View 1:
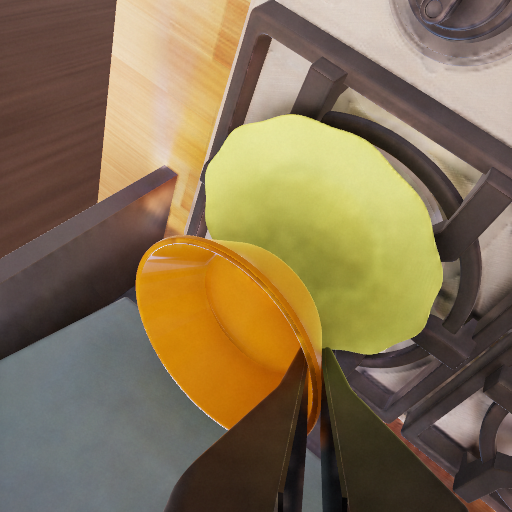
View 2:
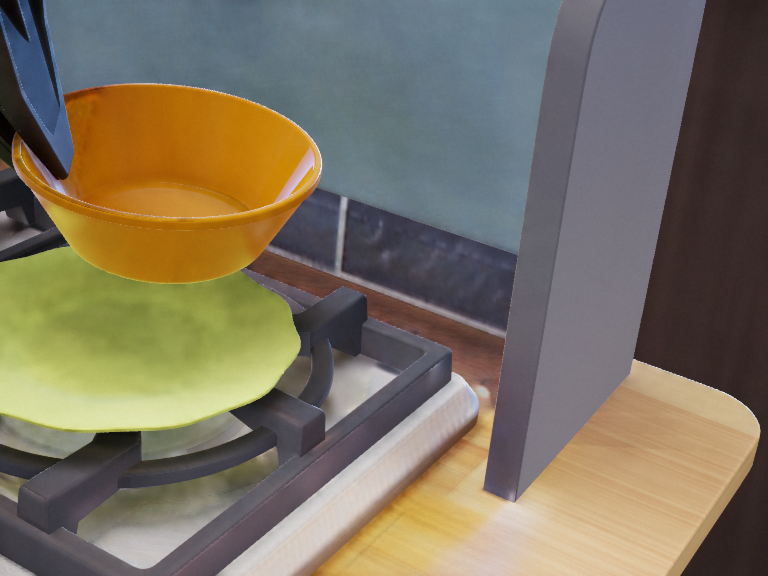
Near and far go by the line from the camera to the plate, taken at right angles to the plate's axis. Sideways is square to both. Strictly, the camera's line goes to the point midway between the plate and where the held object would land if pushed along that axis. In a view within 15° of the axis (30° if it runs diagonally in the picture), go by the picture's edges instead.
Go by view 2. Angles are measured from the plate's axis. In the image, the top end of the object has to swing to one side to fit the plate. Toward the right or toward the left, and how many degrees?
Toward the left, 2°
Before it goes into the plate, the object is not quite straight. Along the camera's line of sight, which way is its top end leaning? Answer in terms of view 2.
Toward the camera
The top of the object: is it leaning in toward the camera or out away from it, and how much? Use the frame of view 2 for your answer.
In toward the camera, 3 degrees
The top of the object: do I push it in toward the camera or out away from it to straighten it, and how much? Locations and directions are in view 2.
Out away from the camera, 3 degrees
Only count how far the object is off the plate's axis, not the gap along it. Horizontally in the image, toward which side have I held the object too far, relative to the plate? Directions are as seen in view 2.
The right.
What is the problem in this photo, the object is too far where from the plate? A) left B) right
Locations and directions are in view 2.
B
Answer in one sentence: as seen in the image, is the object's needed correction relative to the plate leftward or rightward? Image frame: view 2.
Its needed correction is leftward.
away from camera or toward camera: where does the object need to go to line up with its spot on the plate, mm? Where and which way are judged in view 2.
toward camera, 12.6 mm
